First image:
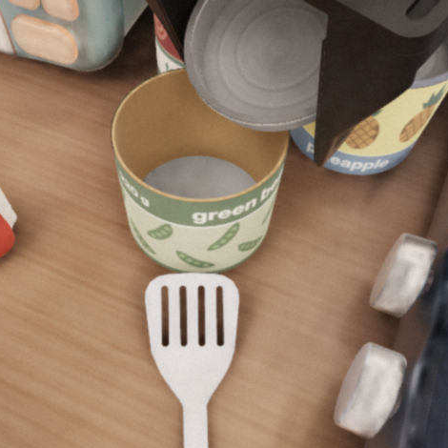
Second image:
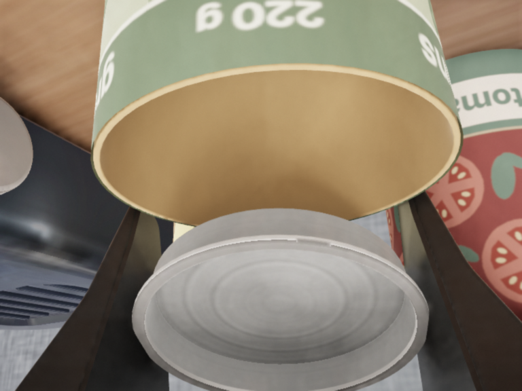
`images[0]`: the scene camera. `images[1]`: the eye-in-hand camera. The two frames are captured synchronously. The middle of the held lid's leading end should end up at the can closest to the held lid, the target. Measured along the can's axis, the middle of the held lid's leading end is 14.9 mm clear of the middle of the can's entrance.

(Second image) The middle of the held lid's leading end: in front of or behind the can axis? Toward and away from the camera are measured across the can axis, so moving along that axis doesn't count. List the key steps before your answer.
The second image: leading end at (278, 295), can at (275, 175)
The first image: leading end at (281, 51), can at (200, 128)
Let g be the gap along the axis, d the offset away from the second image's camera, and s the offset to the right in the second image
s ≈ -0.8 mm
In the second image it looks 28.2 mm out along the axis: 0.91 g + 0.42 d = 28.2
In the first image it looks 27.0 mm across the axis (right is positive): 0.76 d - 0.65 s = 27.0
Solving: g = 14.9 mm, d = 34.8 mm
Answer: behind

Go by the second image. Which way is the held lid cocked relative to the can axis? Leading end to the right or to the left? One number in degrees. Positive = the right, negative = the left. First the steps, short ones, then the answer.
Leading end at (278, 295)
10 mm back along its center line: (278, 334)
If it were straight, that would be at (281, 340)
The difference has a component of 1.9 px to the left
At about 4.48 px/mm, that's 1.9 / 4.48 = 0.4 mm
Its tail end leans asin(0.4 / 10) = 2° that way, so its leading end points to the right
Answer: 2

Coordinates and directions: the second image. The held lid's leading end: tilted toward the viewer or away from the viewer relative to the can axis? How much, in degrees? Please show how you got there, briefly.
If it were straight, the held lid would be seen about 79° from end-on
It's seen about 55° from end-on
Its tail end leans 79 - 55 = 24° toward the viewer, so its leading end points away from the viewer
Answer: away, 24°
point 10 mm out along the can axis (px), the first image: (201, 106)
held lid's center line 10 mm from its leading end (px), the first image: (277, 32)
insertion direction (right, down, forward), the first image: [-0.01, 0.45, 0.89]
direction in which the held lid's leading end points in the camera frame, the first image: [0.29, 0.15, 0.95]
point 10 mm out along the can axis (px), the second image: (278, 228)
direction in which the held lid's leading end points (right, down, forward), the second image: [0.02, -0.68, 0.73]
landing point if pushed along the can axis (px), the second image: (275, 235)
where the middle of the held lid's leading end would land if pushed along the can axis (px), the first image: (274, 86)
